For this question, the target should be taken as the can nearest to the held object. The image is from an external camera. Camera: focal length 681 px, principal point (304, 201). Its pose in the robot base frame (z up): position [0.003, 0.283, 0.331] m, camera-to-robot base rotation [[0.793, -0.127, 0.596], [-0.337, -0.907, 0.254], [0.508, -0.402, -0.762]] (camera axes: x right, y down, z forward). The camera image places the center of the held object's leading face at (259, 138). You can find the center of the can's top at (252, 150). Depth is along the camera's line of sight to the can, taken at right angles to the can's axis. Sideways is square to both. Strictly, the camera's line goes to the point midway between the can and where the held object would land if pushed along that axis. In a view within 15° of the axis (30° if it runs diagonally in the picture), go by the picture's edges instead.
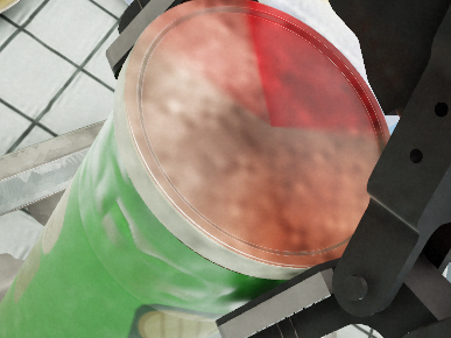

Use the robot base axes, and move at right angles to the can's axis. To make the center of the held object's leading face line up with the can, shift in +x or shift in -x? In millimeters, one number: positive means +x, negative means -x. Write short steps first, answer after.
Move right ≈ 0.9 mm, along [0.54, -0.84, 0.00]
Move away from the camera ≈ 3.5 mm, along [0.84, 0.54, 0.00]
x: 0.9 × 0.54 + 3.5 × 0.84 = 3.4 mm
Answer: 3.4
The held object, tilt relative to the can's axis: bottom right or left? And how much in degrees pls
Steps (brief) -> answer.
Bottom at (259, 138)
10 mm back along its center line: (279, 117)
If it were straight, that would be at (279, 117)
The difference has a component of 0.2 px right
At about 4.55 px/mm, that's 0.2 / 4.55 = 0.0 mm
Its top leans asin(0.0 / 10) = 0° that way
Answer: 0°
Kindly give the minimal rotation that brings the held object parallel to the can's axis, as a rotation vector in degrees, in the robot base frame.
[0, 0, 0]
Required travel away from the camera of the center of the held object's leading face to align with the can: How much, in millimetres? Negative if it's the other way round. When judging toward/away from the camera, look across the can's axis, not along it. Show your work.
Bottom at (259, 138), can at (252, 150)
Gap along the axis ≈ 8.8 mm
Pushed straight on, it lands at (242, 156)
Its miss has a component of 10.9 px toward the camera
Scale that way ≈ 3.16 px/mm
Offset = 10.9 / 3.16 = 3.4 mm
Answer: 3.4
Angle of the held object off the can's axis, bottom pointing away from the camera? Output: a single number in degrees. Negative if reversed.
0
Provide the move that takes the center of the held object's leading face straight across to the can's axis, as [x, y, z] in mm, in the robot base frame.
[3.4, 1.1, 0.0]
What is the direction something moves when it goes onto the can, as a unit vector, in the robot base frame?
[0.00, 0.00, -1.00]
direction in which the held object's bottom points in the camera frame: [-0.51, 0.40, 0.76]
